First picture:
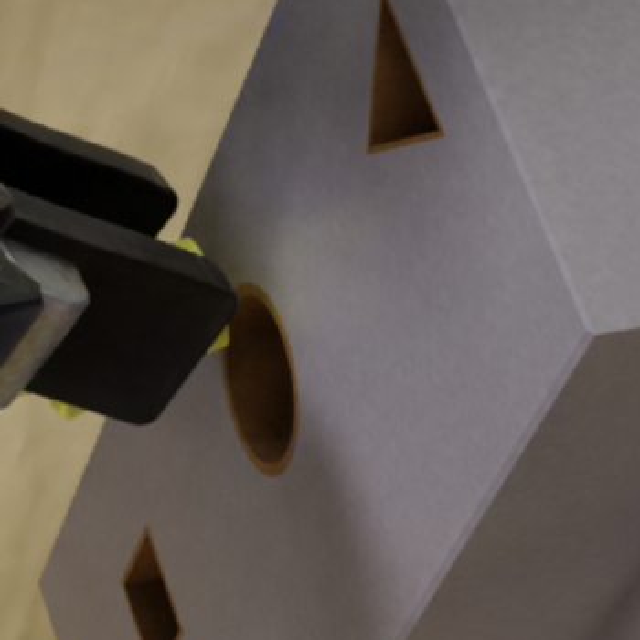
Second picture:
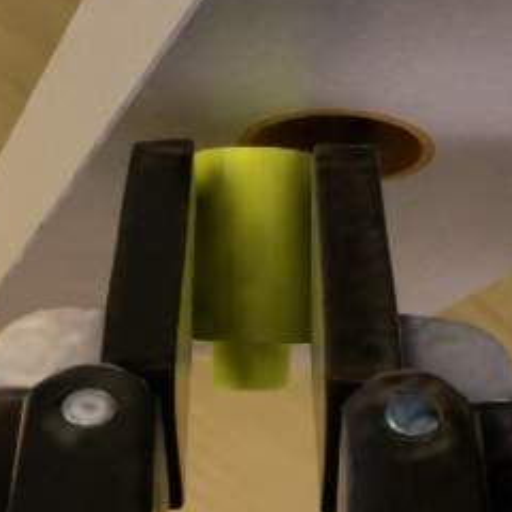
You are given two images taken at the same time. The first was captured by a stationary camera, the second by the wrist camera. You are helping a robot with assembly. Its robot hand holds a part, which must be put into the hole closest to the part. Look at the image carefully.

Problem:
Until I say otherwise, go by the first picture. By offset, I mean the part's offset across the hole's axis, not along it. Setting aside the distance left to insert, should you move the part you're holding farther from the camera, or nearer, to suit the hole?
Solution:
Nearer
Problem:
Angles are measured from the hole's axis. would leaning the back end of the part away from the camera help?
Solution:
no
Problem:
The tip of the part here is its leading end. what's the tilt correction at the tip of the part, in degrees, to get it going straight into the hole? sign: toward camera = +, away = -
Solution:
-8°
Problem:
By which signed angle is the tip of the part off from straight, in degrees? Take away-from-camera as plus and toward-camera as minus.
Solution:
-8°
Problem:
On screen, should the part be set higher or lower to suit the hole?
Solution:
lower
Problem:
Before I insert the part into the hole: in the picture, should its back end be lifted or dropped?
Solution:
Lifted
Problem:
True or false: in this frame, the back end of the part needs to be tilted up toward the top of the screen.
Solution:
True
